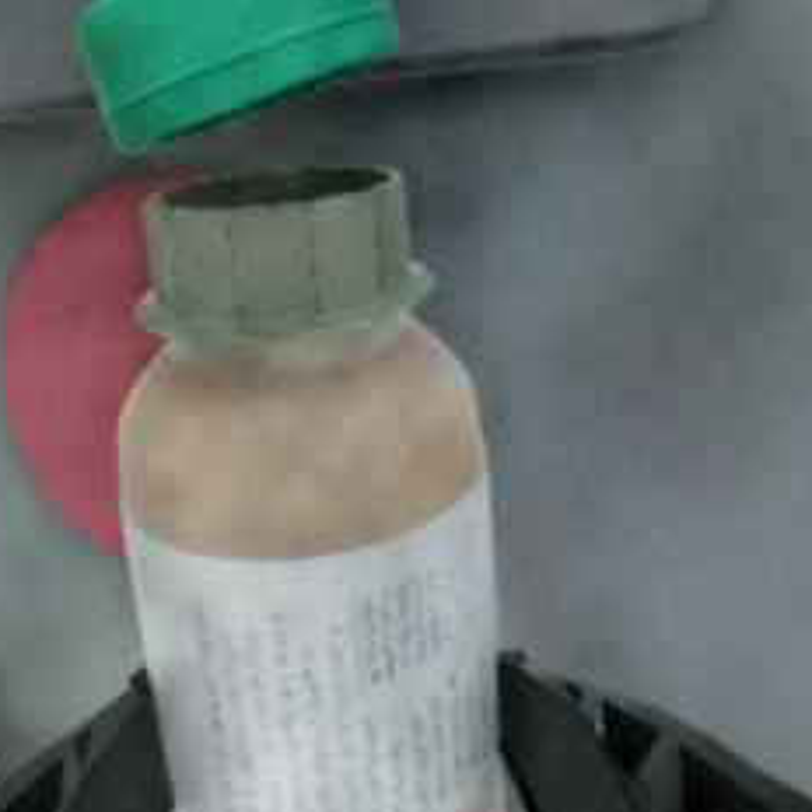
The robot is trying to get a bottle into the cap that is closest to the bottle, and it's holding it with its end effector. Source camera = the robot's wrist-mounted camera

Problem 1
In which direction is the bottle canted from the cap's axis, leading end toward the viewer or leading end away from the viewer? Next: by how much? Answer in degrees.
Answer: 4° toward
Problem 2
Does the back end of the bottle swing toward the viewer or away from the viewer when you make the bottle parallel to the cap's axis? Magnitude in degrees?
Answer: 4° toward
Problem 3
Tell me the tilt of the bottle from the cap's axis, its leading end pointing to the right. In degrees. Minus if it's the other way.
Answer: 15
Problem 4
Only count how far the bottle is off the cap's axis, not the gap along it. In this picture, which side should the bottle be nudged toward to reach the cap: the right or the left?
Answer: It should be nudged toward the right.
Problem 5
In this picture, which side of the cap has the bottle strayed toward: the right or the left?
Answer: It has strayed toward the left.
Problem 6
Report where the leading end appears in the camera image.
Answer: [273, 185]
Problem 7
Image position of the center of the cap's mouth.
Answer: [263, 102]
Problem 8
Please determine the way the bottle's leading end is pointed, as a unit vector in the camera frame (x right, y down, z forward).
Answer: [-0.09, -0.96, -0.26]
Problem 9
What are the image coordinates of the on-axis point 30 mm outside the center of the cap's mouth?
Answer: [340, 303]
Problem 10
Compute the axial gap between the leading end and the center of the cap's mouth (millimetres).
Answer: 10.8
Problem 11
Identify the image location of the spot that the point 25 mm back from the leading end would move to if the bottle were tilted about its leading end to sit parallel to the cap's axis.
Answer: [339, 353]
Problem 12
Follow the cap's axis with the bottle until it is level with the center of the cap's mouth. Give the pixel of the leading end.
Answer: [243, 109]
